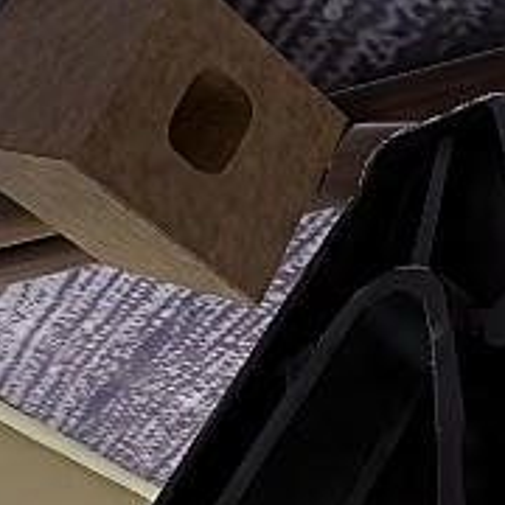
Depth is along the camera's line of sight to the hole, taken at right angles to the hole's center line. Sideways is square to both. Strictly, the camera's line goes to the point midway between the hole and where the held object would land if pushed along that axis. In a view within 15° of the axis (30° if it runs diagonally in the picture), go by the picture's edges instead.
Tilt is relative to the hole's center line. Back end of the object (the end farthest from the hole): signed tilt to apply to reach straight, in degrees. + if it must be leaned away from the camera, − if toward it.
9°

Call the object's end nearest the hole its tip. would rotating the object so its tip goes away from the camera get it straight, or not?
no

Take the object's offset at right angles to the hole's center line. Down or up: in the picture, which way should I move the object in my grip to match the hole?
up
